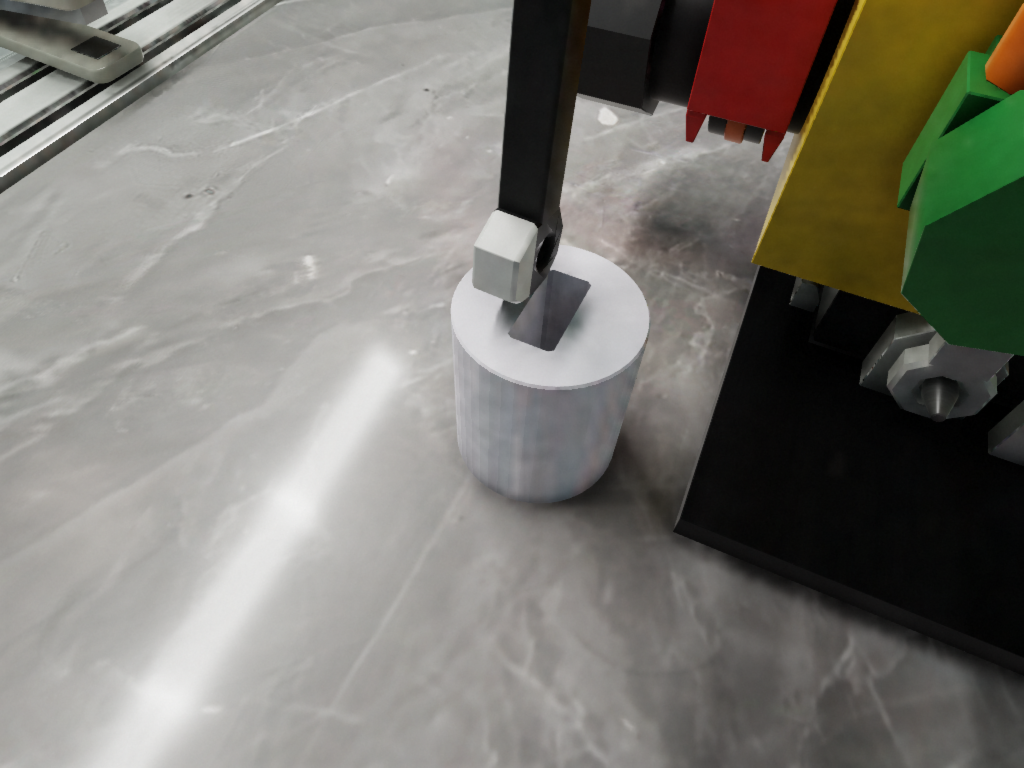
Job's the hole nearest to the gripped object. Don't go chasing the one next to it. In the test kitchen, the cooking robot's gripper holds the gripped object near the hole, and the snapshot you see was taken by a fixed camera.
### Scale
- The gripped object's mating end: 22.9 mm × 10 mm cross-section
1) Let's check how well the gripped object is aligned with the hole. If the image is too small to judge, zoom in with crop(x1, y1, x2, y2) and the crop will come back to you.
crop(250, 0, 690, 440)
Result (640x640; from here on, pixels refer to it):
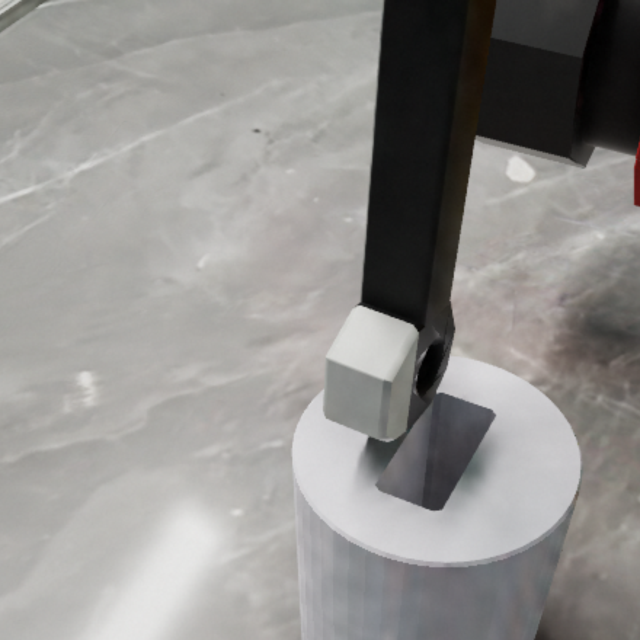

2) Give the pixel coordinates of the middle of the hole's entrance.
(437, 448)

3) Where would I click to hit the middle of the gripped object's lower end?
(386, 413)

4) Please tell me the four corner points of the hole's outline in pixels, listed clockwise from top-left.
(436, 390), (498, 411), (439, 513), (372, 488)

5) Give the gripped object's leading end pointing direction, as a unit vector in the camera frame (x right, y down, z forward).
[-0.08, 0.68, 0.73]

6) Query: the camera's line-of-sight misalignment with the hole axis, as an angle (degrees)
44

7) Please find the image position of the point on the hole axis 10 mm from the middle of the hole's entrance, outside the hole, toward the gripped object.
(443, 399)

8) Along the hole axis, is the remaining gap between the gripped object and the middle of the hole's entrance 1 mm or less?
No

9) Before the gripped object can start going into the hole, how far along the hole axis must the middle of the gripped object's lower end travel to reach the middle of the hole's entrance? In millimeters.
4.2 mm

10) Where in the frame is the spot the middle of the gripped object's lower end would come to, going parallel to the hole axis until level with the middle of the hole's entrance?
(385, 433)

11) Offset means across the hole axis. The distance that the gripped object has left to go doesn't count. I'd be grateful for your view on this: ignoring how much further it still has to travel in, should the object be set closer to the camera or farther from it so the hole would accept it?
closer

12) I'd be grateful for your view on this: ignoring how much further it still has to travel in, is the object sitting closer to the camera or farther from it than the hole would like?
farther

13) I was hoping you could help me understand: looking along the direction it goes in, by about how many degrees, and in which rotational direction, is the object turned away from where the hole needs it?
3° clockwise

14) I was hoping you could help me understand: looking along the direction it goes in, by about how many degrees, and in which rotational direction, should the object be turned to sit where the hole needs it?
3° counterclockwise

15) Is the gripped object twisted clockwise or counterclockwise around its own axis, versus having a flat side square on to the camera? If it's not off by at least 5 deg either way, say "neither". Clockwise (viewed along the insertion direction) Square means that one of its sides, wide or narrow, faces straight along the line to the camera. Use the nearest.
Clockwise

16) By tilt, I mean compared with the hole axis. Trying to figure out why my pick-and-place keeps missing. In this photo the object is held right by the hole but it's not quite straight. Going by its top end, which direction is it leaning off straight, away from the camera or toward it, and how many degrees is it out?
Away from the camera, 6°

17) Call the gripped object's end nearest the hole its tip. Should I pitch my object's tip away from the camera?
Yes.

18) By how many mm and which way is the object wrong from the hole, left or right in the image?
8.2 mm left

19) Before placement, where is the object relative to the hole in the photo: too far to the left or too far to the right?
It's too far to the left.

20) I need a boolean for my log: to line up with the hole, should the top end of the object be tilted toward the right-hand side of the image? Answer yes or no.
no

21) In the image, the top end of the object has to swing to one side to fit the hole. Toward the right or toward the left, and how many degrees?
Toward the left, 2°
